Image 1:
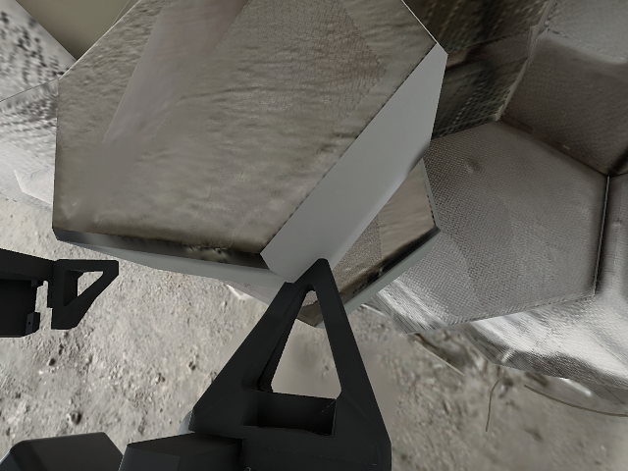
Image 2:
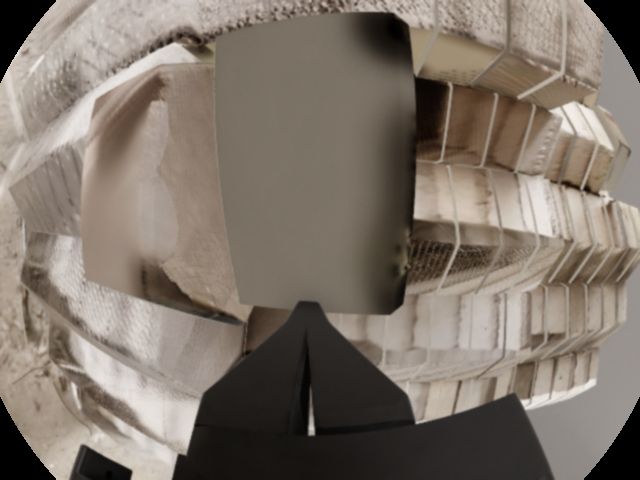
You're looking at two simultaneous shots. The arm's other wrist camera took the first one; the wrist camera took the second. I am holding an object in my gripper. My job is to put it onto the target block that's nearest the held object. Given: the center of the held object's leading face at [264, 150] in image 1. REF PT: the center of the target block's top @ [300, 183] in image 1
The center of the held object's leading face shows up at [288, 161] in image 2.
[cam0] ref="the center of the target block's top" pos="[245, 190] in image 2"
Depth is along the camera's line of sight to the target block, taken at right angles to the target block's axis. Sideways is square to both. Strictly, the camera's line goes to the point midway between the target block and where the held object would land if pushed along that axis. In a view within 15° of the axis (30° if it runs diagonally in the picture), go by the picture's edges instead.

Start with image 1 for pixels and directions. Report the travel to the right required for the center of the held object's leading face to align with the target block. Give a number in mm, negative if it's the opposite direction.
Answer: 11.6

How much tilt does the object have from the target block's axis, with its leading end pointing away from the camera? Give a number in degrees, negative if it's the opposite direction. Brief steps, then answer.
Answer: Leading end at [264, 150]
50 mm back along its center line: [230, 98]
If it were straight, that would be at [232, 98]
The difference has a component of 1.0 px further from the camera
At about 1.2 px/mm, that's 1.0 / 1.2 = 0.8 mm
Its rear end leans asin(0.8 / 50) = 1° that way, so its leading end points nearer to the camera
=> -1

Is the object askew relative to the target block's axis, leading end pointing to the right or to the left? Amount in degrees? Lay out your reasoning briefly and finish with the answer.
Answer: Leading end at [264, 150]
50 mm back along its center line: [230, 98]
If it were straight, that would be at [232, 98]
The difference has a component of 2.1 px to the left
At about 1.71 px/mm, that's 2.1 / 1.71 = 1.2 mm
Its rear end leans asin(1.2 / 50) = 1° that way, so its leading end points to the right
=> Right, 1°

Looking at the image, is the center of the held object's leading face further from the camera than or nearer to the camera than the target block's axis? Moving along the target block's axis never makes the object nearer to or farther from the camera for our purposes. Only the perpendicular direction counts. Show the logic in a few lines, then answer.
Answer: Image 1: leading end at [264, 150], target block at [300, 183]
Image 2: leading end at [288, 161], target block at [245, 190]
Let g be the gap along the axis, d the offset away from image 1's camera, and s the offset to the right in image 1
s ≈ -11.6 mm
In image 1 it looks 33.6 mm out along the axis: 0.55 g + 0.83 d + 0.04 s = 33.6
In image 2 it looks 31.7 mm out along the axis: 0.9 g + 0.3 d + 0.32 s = 31.7
Solving: g = 32.9 mm, d = 19.2 mm
=> Further
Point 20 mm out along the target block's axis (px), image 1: [293, 170]
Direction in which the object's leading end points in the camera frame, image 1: [0.24, 0.33, 0.91]
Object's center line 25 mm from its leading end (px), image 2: [321, 160]
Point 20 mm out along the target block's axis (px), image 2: [269, 190]
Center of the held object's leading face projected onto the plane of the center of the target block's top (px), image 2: [248, 163]
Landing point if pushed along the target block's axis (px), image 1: [279, 173]
